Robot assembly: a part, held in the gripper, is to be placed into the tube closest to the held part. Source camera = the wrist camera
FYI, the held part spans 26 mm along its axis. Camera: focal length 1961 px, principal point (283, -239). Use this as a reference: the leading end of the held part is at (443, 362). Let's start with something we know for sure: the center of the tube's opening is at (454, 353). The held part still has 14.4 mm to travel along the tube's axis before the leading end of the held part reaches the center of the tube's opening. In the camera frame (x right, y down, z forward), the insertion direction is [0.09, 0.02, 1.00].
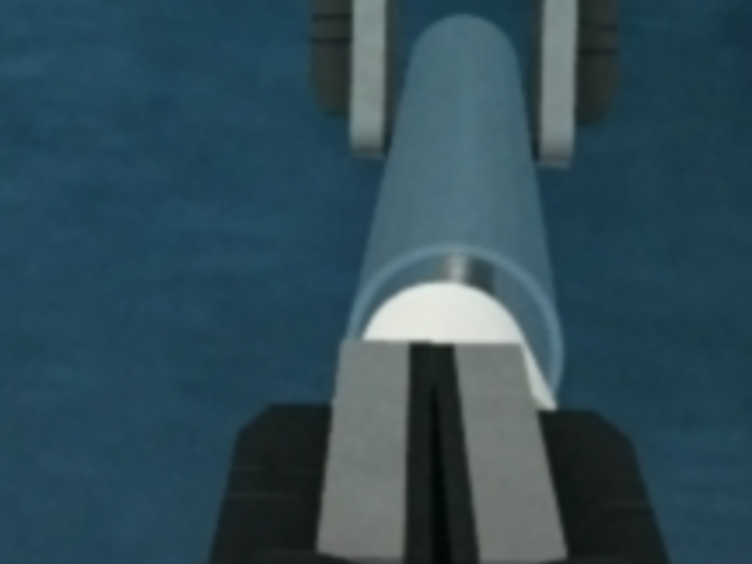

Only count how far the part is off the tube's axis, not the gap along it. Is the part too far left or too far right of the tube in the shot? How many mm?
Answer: Left, 1.0 mm
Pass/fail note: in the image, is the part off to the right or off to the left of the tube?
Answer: Off to the left
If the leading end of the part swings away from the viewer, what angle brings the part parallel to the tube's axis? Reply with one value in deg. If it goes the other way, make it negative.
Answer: 5
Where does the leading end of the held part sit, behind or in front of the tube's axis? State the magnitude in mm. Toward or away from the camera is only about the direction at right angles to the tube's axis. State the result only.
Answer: 3.1 mm in front
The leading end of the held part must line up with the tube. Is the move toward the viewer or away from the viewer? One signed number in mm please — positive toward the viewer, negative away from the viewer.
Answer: -3.1
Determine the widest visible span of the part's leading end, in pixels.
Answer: 172
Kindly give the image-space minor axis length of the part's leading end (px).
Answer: 165
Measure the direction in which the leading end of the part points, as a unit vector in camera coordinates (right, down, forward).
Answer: [0.08, -0.07, 0.99]
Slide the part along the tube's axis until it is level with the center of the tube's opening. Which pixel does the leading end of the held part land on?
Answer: (444, 320)
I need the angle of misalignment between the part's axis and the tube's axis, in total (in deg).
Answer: 5
